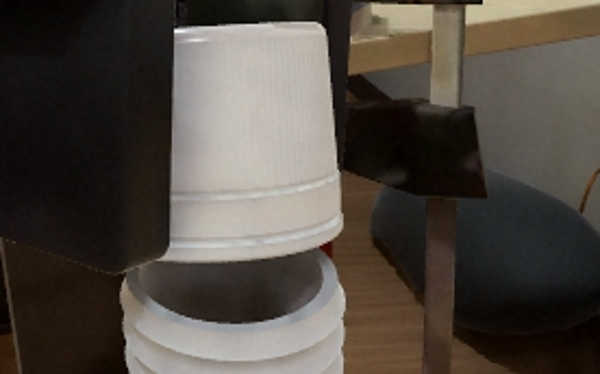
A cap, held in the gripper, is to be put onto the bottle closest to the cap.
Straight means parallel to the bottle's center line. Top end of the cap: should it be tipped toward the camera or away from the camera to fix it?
toward
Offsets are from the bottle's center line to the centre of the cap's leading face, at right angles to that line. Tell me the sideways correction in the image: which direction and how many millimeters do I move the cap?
Right, 3 mm
